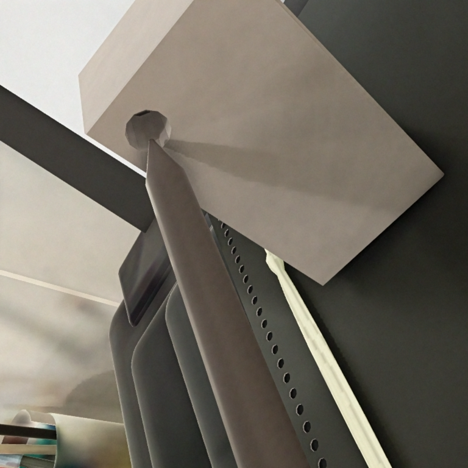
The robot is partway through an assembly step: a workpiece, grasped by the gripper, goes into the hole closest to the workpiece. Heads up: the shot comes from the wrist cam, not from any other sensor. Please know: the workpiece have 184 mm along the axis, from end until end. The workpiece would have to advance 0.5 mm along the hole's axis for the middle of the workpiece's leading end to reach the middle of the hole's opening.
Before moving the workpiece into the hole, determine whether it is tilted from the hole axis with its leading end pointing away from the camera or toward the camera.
toward
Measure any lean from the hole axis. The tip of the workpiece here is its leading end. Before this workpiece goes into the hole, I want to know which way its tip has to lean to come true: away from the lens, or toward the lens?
Away from the lens
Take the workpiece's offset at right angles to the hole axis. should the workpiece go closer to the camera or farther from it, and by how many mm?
closer to the camera, 1.8 mm
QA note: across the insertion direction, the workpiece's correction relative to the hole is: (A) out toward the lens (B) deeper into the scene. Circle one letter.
A
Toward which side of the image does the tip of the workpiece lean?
Left
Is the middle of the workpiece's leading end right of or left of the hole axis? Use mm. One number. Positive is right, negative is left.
0.1
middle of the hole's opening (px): (148, 131)
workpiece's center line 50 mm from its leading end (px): (218, 319)
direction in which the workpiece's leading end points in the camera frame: [-0.31, -0.66, 0.68]
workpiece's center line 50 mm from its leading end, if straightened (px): (201, 297)
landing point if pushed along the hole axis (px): (150, 138)
